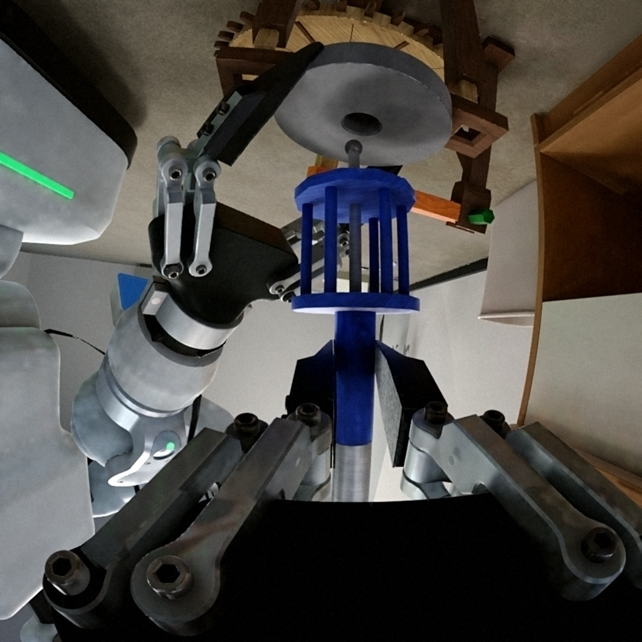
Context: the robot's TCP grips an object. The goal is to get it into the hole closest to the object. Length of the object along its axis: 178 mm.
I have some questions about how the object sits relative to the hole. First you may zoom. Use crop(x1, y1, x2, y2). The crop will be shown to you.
crop(290, 90, 400, 200)
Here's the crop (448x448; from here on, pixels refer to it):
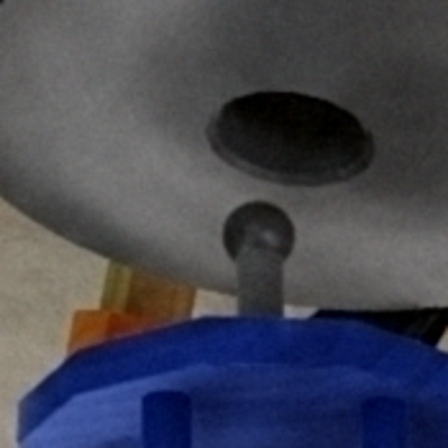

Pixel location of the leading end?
[257, 206]

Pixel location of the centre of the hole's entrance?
[290, 140]

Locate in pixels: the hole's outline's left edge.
[211, 129]

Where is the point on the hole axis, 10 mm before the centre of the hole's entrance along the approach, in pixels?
[280, 213]

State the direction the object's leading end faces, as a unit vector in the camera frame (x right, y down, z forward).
[0.01, -1.00, 0.02]

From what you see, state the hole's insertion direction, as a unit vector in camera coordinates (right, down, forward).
[0.16, -0.99, 0.01]

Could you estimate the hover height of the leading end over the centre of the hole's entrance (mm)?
8 mm

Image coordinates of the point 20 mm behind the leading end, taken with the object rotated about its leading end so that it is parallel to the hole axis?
[233, 362]

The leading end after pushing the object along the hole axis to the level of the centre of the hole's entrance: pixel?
[266, 148]

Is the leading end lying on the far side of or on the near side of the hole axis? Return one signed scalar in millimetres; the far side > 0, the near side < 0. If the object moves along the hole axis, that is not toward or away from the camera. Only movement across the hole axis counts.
2

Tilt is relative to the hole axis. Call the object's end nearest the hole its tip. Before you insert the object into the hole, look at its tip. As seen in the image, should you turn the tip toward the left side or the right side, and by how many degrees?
The right side, 8 degrees

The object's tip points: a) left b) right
a
